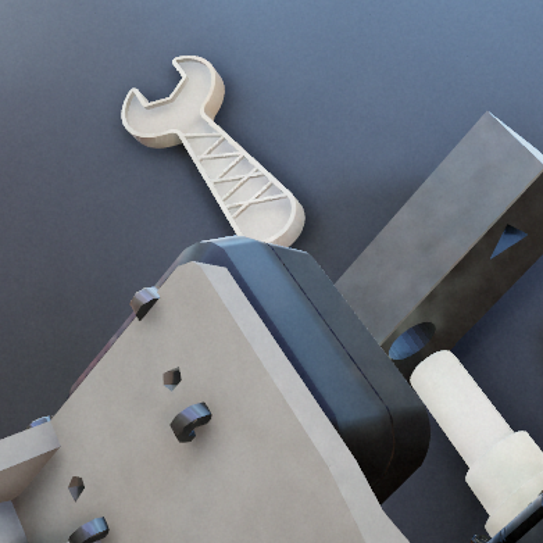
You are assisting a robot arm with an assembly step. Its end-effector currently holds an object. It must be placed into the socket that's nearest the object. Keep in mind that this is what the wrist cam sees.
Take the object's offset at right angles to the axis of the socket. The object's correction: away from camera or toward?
Toward the camera.
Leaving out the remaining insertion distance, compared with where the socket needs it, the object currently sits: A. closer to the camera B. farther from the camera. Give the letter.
B
